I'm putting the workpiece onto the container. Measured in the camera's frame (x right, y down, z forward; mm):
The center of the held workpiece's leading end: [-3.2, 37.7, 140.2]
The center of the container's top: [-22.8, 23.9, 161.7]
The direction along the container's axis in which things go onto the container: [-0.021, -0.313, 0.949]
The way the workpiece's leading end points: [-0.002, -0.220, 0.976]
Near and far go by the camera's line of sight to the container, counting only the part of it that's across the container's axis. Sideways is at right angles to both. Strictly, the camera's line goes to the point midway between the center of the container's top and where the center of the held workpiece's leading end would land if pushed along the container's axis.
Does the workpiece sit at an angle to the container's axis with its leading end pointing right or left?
Right

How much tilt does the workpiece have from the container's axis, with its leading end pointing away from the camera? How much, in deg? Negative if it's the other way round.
5

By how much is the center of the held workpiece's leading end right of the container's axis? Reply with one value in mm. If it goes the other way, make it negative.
19.8

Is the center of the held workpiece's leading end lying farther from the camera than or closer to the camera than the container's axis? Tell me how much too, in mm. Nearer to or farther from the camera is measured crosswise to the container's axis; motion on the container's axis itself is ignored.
3.8 mm farther
